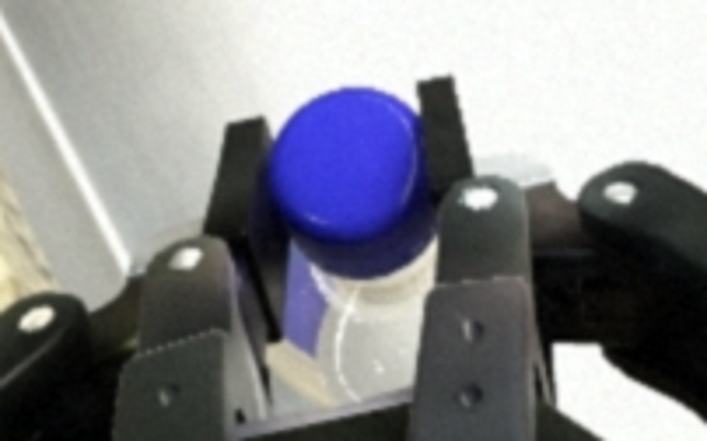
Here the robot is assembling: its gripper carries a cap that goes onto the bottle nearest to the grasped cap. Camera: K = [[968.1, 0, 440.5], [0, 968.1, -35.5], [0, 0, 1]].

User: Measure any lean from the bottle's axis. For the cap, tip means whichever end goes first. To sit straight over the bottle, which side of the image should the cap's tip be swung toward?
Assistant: Left

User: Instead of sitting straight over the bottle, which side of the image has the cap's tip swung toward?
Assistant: Right

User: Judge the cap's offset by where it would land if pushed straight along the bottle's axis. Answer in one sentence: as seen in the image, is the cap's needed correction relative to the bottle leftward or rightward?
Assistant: Its needed correction is rightward.

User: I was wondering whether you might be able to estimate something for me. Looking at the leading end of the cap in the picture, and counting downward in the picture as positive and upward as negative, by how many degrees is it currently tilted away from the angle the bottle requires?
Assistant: +7°

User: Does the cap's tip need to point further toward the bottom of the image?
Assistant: No

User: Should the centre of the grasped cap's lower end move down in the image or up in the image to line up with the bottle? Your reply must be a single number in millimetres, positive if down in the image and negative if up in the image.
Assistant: +2

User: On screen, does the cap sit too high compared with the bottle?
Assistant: Yes
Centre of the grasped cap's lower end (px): (366, 199)
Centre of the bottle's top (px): (376, 219)
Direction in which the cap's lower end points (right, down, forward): [0.10, 0.58, 0.81]

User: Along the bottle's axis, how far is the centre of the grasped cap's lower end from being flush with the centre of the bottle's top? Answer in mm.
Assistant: Unclear when looking along the axis: roughly 2 to 22 mm. A look from the side would settle it.
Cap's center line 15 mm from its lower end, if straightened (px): (358, 177)
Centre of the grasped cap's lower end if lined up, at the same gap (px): (372, 209)
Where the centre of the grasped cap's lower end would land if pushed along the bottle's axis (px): (370, 210)
